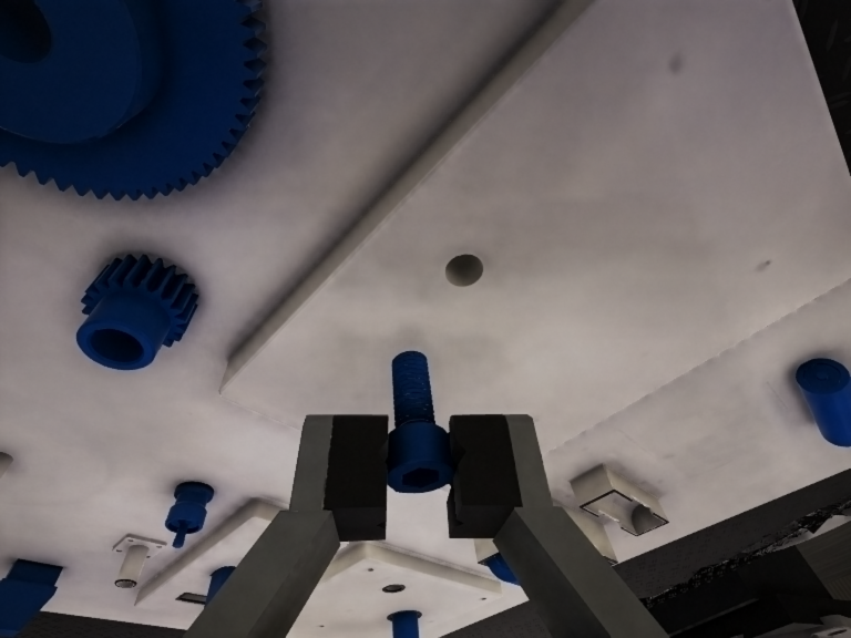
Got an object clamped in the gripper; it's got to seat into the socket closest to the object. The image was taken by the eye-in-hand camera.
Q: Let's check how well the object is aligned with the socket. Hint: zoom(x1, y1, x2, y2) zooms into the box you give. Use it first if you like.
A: zoom(230, 200, 570, 540)
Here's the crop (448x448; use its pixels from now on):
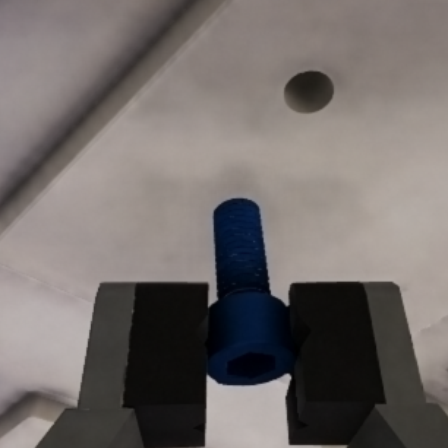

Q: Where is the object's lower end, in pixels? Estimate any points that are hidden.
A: (236, 212)

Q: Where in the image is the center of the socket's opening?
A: (308, 93)

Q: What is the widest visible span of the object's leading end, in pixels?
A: 47

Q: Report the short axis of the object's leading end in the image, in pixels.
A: 31

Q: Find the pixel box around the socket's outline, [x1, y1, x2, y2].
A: [284, 71, 333, 113]

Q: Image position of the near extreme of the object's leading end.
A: (231, 196)

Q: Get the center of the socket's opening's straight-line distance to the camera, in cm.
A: 10.5 cm

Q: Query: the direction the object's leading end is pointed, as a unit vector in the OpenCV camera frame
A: [-0.10, -0.68, 0.72]

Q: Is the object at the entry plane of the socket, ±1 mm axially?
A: no

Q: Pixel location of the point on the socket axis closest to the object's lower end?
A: (324, 147)

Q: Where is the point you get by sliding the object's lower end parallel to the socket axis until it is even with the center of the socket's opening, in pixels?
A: (230, 155)

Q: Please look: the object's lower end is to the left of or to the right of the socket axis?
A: left

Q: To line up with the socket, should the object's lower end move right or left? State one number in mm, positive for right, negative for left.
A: 16.4

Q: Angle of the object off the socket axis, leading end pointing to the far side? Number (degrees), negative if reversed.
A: -3

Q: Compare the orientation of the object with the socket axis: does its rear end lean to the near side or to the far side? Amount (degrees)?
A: 3 deg to the far side

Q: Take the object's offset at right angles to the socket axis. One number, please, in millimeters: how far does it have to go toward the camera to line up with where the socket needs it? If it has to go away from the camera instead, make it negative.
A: +11.0 mm

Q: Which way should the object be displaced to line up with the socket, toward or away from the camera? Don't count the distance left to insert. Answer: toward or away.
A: toward

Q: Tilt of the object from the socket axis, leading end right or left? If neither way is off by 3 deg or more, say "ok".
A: ok

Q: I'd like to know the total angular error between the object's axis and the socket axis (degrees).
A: 3
